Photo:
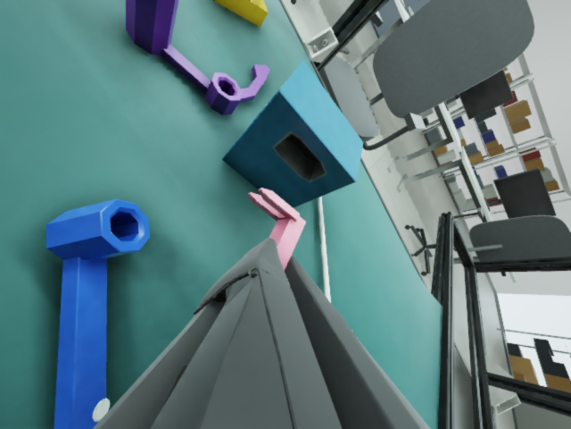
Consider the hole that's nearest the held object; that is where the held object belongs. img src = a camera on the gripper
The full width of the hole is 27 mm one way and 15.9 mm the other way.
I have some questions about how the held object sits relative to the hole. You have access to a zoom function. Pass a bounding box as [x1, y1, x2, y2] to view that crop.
[210, 100, 370, 260]
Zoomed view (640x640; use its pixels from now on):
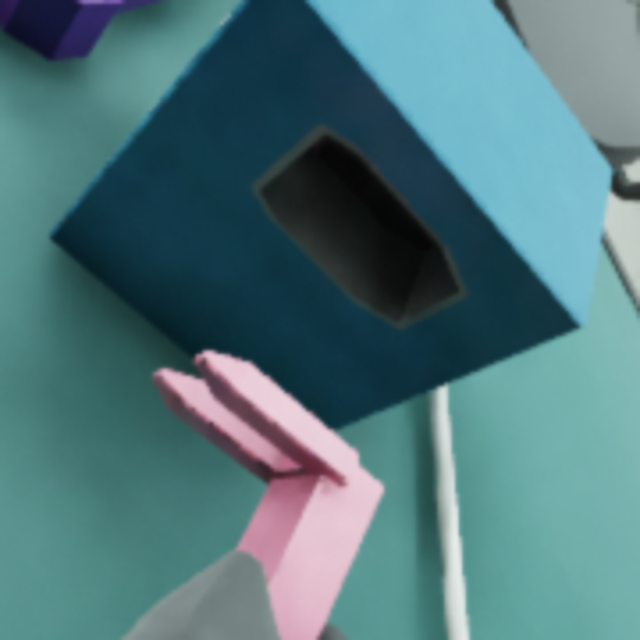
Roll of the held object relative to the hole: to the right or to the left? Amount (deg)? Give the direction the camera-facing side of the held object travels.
1 degree right
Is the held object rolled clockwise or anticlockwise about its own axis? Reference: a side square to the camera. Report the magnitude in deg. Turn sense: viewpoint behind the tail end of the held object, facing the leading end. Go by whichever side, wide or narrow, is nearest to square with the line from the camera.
26 degrees clockwise
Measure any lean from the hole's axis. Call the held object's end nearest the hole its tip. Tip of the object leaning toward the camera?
Yes
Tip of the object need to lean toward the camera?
No
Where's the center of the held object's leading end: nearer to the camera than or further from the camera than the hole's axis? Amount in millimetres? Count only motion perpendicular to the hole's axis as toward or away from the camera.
2 mm nearer
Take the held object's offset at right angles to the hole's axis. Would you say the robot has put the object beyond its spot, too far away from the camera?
No
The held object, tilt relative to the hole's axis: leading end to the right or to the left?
Right
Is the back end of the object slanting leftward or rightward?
It slants leftward.
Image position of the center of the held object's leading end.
[277, 425]
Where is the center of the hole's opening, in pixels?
[363, 239]
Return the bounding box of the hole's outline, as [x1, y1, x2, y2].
[264, 139, 458, 320]
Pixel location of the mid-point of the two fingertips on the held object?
[264, 607]
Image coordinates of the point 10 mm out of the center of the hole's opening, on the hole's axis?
[340, 289]
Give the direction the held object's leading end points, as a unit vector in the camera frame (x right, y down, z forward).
[0.42, -0.83, 0.38]
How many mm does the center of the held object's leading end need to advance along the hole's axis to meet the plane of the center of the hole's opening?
34 mm
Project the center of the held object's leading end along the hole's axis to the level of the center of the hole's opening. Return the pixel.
[366, 226]
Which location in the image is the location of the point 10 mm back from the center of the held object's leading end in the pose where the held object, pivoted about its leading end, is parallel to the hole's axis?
[242, 502]
